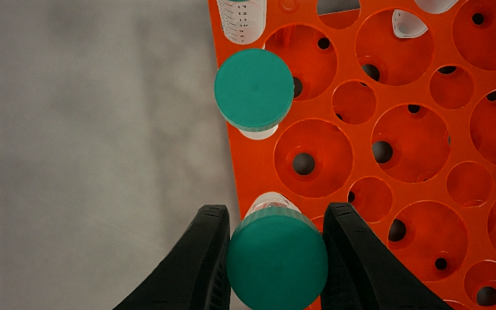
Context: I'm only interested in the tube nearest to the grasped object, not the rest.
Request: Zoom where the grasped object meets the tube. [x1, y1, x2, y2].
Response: [210, 150, 370, 310]
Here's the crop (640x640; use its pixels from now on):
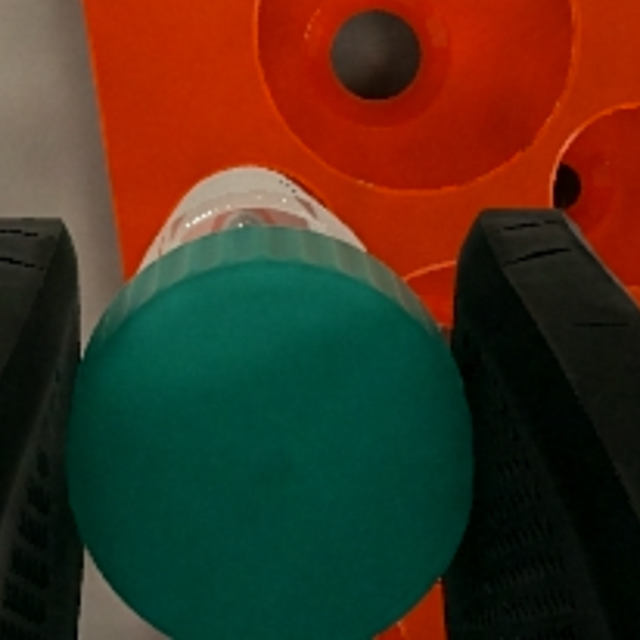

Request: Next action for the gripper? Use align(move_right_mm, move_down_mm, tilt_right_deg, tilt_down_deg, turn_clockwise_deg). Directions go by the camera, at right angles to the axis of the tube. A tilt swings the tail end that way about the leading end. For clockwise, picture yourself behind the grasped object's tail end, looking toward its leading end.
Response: align(-0.2, -3.7, 0, -7, 0)
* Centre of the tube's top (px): (257, 320)
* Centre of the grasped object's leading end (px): (266, 416)
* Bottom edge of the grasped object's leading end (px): (266, 608)
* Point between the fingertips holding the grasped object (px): (263, 341)
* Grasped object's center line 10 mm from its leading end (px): (270, 463)
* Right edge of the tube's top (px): (389, 320)
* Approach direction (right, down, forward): [0.03, 0.06, 1.00]
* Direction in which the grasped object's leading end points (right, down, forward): [0.03, -0.06, 1.00]
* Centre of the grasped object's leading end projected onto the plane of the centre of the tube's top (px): (260, 379)
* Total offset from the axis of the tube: 4 mm
